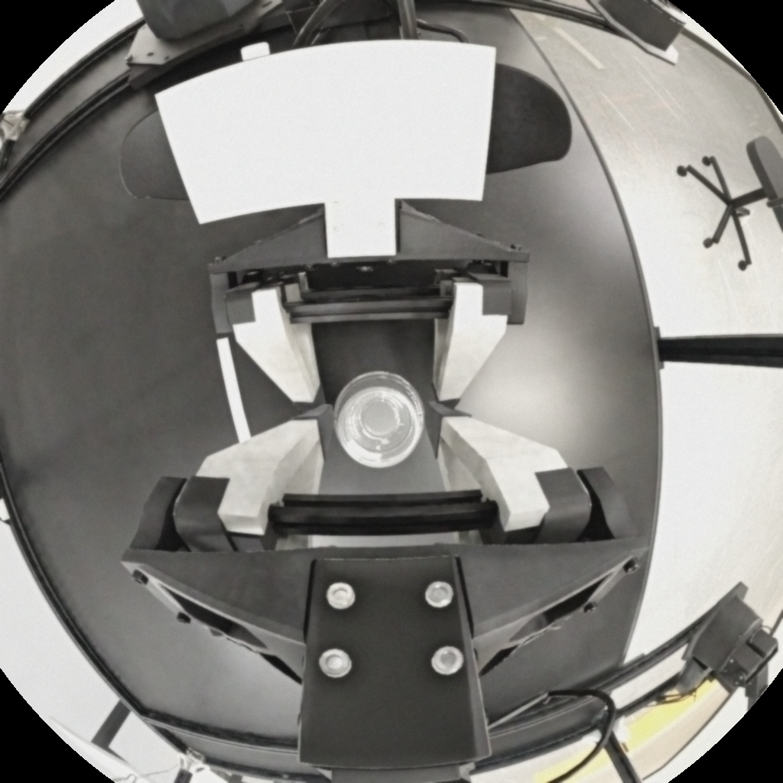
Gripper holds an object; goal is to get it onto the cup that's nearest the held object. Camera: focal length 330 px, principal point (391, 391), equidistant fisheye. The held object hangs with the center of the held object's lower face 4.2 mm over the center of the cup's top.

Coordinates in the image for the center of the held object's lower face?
(379, 418)
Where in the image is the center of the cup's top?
(378, 428)
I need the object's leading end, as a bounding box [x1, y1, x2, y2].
[333, 372, 424, 464]
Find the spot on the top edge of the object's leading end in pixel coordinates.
(378, 371)
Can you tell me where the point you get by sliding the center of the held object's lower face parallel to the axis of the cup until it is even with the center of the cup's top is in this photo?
(379, 417)
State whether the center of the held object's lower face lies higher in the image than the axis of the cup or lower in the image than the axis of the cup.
Higher
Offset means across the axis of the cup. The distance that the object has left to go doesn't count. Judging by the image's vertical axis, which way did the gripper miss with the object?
Up
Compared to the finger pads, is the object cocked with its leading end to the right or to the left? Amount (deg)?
0°
